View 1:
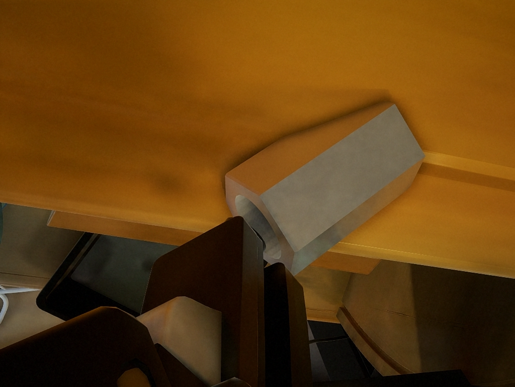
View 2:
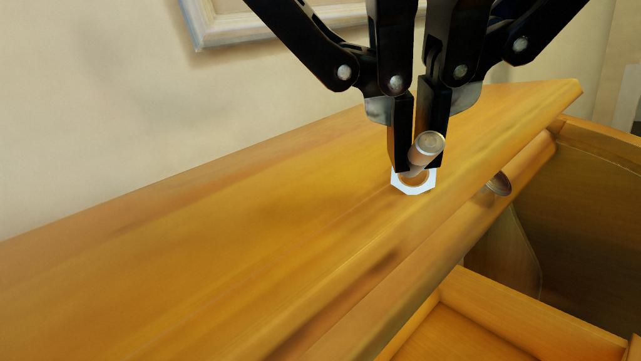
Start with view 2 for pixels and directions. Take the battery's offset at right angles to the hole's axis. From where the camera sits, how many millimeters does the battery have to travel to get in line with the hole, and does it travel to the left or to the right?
2.1 mm, to the right
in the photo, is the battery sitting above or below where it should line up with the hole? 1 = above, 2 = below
1
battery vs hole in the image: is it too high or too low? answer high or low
high
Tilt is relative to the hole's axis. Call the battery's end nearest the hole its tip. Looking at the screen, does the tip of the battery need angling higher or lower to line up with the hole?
Higher
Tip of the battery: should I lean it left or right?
Right.
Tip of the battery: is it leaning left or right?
Left.
